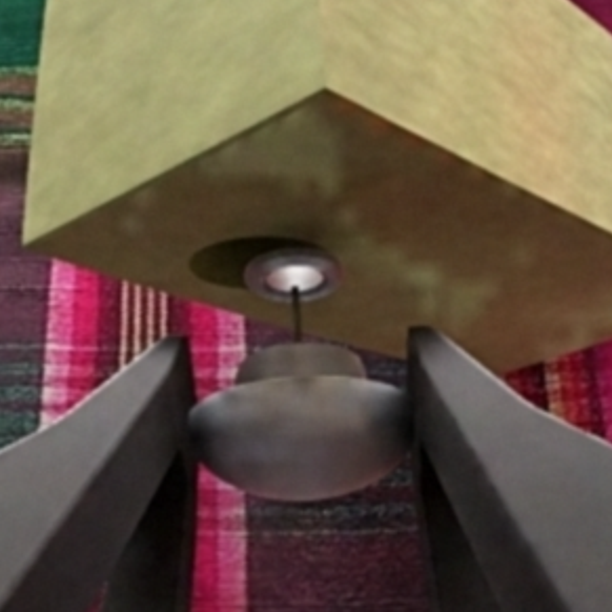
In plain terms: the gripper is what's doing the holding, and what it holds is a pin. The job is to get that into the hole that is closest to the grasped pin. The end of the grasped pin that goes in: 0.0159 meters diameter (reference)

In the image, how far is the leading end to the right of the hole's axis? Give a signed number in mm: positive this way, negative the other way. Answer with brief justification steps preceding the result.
Leading end at (293, 263), hole at (260, 264)
Gap along the axis ≈ 2.6 mm
Pushed straight in, it lands at (292, 244)
Its miss has a component of 32.9 px to the right
Scale that way ≈ 7.66 px/mm
Offset = 32.9 / 7.66 = 4.3 mm
Final answer: 4.3
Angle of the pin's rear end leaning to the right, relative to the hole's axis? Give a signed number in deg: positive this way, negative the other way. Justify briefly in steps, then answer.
Leading end at (293, 263)
30 mm back along its center line: (306, 493)
If it were straight, that would be at (305, 497)
The difference has a component of 1.0 px to the right
At about 8.69 px/mm, that's 1.0 / 8.69 = 0.1 mm
Its rear end leans asin(0.1 / 30) = 0° that way
Final answer: 0
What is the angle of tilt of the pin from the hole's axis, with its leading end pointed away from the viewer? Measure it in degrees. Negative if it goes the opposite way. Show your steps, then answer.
Leading end at (293, 263)
30 mm back along its center line: (306, 493)
If it were straight, that would be at (305, 497)
The difference has a component of 3.1 px toward the viewer
At about 1.29 px/mm, that's 3.1 / 1.29 = 2.4 mm
Its rear end leans asin(2.4 / 30) = 5° that way, so its leading end points away from the viewer
Final answer: 5
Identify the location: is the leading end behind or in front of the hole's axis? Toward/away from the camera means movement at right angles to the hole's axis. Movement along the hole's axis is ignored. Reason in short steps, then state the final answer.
Leading end at (293, 263), hole at (260, 264)
Gap along the axis ≈ 2.6 mm
Pushed straight in, it lands at (292, 244)
Its miss has a component of 18.8 px toward the viewer
Scale that way ≈ 2.86 px/mm
Offset = 18.8 / 2.86 = 6.6 mm
Final answer: In front
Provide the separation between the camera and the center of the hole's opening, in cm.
13.9 cm
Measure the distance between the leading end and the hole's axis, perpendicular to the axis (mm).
7.8 mm
